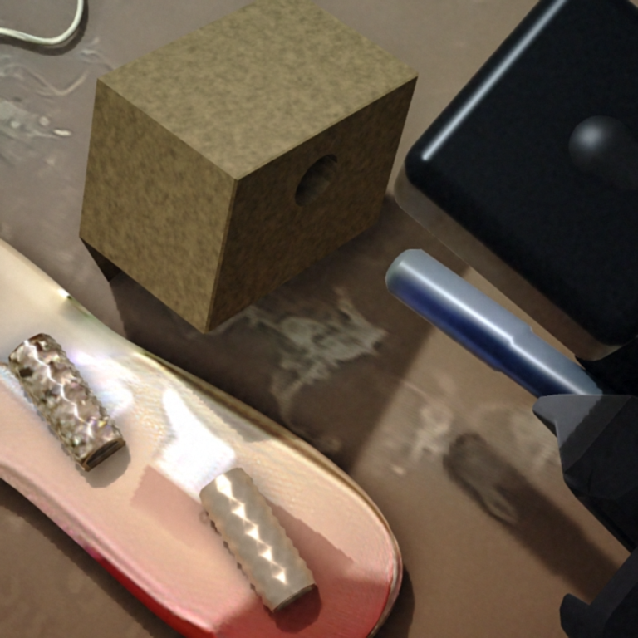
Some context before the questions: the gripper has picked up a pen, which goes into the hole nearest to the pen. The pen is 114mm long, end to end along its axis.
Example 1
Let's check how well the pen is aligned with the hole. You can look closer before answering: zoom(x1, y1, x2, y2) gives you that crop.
zoom(250, 60, 620, 430)
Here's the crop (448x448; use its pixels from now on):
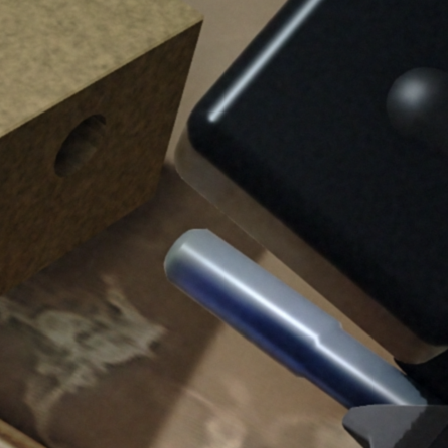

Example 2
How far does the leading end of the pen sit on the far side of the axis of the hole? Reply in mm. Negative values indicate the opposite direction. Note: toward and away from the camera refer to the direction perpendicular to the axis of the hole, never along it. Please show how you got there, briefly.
Leading end at (180, 249), hole at (80, 145)
Gap along the axis ≈ 26.5 mm
Pushed straight in, it lands at (79, 176)
Its miss has a component of 17.0 px farther from the camera
Scale that way ≈ 2.1 px/mm
Offset = 17.0 / 2.1 = 8.1 mm
Answer: 8.1
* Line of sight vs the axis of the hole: 65 deg
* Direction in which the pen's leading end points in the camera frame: [-0.73, -0.56, 0.39]
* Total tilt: 1 deg
